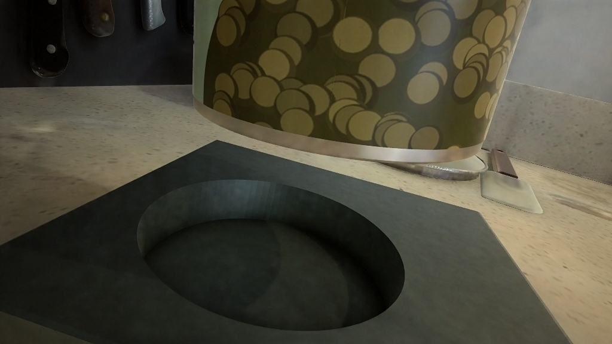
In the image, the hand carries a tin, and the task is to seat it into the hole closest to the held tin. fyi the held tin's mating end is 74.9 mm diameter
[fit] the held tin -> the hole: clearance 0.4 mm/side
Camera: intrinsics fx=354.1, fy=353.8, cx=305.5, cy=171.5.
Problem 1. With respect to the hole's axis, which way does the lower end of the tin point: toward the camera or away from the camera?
away
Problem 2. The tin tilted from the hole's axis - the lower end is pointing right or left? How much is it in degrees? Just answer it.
right, 5°
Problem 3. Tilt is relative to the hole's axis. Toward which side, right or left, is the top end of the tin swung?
left
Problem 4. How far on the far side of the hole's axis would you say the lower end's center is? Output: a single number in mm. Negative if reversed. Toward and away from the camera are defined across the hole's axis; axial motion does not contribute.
5
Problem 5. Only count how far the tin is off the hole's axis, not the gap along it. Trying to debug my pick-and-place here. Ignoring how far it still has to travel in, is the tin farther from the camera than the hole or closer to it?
Farther
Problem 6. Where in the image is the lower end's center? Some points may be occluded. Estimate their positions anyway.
(335, 115)
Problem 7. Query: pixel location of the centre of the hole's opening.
(278, 231)
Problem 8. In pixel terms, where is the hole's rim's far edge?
(292, 186)
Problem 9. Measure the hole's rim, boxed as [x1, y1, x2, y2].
[137, 179, 404, 330]
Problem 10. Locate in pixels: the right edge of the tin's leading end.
(471, 136)
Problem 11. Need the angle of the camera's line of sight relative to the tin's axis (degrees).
79°
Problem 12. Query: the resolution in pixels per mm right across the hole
3.4
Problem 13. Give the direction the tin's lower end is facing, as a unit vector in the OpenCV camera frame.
[-0.13, 0.92, 0.36]
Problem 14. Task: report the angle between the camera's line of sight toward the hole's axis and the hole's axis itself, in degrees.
61°
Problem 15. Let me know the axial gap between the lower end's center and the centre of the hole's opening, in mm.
37 mm
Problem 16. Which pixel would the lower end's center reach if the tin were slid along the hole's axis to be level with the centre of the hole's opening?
(305, 230)
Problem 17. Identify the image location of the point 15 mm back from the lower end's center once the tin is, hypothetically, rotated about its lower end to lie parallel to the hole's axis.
(349, 59)
